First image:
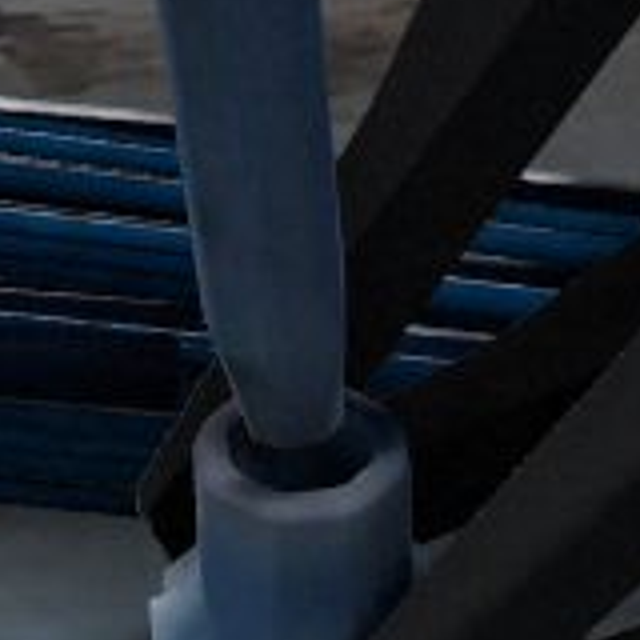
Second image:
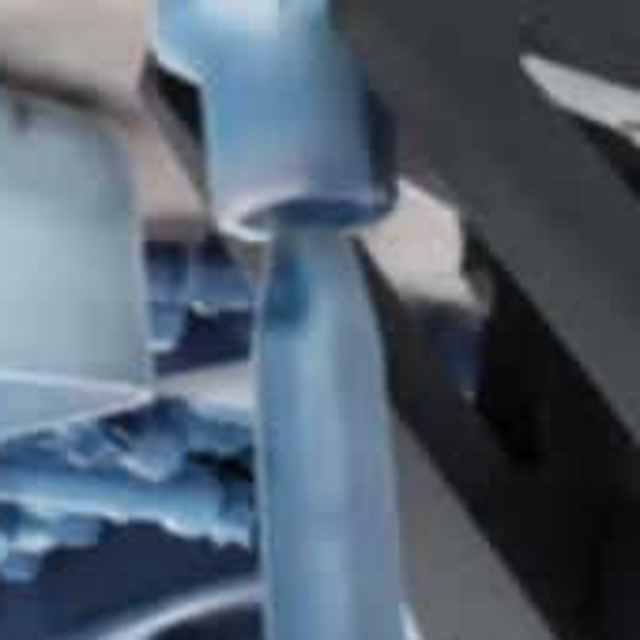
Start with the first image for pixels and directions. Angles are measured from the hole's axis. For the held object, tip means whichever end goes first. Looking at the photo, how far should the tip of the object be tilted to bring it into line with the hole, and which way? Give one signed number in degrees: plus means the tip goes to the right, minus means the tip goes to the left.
-3.9°
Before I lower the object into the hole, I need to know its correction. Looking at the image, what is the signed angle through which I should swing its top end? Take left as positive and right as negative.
-3.9°
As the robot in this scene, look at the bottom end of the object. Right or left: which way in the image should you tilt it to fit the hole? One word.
left
